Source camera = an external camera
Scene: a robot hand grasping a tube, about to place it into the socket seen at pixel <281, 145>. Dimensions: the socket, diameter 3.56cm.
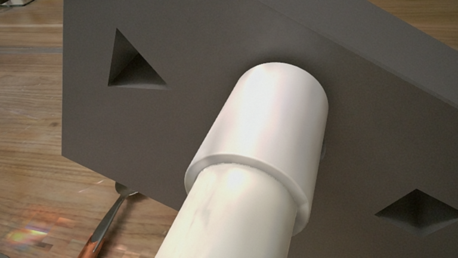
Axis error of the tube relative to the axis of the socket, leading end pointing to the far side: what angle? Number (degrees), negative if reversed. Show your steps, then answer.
If it were straight, the tube would be seen about 39° from end-on
It's seen about 37° from end-on
Its tail end leans 39 - 37 = 2° to the near side, so its leading end points to the far side
Answer: 2

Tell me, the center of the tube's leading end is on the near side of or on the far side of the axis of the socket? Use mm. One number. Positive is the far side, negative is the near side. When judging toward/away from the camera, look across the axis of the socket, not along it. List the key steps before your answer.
Leading end at (279, 104), socket at (281, 145)
Gap along the axis ≈ 4.8 mm
Pushed straight in, it lands at (281, 96)
Its miss has a component of 47.1 px to the near side
Scale that way ≈ 1.92 px/mm
Offset = 47.1 / 1.92 = 24.5 mm
Answer: -24.5

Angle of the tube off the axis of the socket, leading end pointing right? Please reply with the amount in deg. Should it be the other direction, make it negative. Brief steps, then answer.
Leading end at (279, 104)
50 mm back along its center line: (236, 220)
If it were straight, that would be at (245, 228)
The difference has a component of 10.4 px left
At about 4.07 px/mm, that's 10.4 / 4.07 = 2.6 mm
Its tail end leans asin(2.6 / 50) = 3° that way, so its leading end points right
Answer: 3

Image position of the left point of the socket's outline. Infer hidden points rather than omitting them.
(239, 134)

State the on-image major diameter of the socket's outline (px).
87 px

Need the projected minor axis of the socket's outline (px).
61 px

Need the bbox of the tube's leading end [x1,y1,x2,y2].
[234, 61, 328, 140]

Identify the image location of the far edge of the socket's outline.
(274, 171)

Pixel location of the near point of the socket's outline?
(289, 113)

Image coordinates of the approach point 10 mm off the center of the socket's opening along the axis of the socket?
(276, 163)

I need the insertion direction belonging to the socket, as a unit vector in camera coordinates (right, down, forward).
[0.27, -0.66, 0.70]

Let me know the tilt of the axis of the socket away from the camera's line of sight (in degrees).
46°

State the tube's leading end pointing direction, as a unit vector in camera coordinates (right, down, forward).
[0.32, -0.62, 0.72]

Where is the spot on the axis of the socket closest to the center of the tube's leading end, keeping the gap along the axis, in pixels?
(279, 153)
